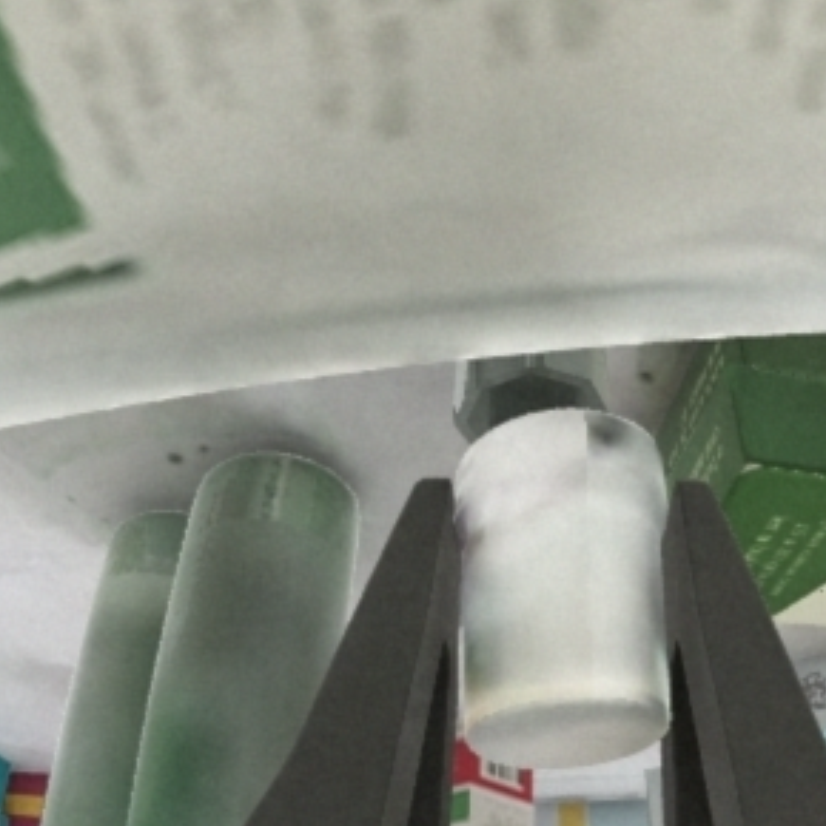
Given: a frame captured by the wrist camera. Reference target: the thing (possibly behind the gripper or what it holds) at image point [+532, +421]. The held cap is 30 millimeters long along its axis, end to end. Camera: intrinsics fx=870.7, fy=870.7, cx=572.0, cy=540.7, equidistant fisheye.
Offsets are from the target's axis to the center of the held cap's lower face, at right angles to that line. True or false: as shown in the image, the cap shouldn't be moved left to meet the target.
False

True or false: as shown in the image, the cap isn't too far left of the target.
True

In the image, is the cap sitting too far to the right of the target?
Yes
